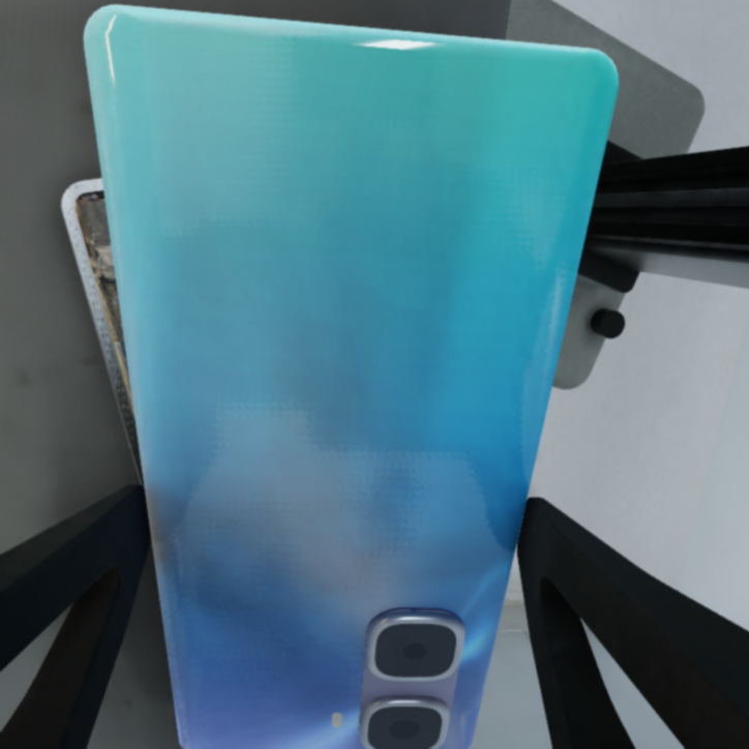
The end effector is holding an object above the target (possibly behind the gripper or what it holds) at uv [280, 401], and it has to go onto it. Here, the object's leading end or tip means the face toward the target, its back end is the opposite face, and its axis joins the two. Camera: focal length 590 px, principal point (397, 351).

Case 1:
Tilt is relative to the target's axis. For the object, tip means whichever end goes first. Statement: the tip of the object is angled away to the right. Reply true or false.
true
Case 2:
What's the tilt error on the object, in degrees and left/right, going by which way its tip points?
14° right
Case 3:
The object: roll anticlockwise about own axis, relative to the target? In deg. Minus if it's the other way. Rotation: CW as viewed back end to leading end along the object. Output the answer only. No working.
-11
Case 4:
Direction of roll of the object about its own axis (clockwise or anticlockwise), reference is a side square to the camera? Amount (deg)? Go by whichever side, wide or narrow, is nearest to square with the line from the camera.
1 deg anticlockwise
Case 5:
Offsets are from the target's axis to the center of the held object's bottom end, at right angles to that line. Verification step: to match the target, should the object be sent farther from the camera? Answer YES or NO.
NO
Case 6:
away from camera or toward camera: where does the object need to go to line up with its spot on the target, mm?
toward camera, 13.1 mm
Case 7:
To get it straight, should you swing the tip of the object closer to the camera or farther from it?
farther
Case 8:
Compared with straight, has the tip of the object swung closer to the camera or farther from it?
closer
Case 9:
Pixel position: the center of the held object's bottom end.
(339, 502)
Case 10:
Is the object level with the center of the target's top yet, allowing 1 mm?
no
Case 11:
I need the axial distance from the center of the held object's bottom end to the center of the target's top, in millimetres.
29.8
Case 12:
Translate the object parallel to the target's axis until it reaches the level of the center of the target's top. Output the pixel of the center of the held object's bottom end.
(320, 444)
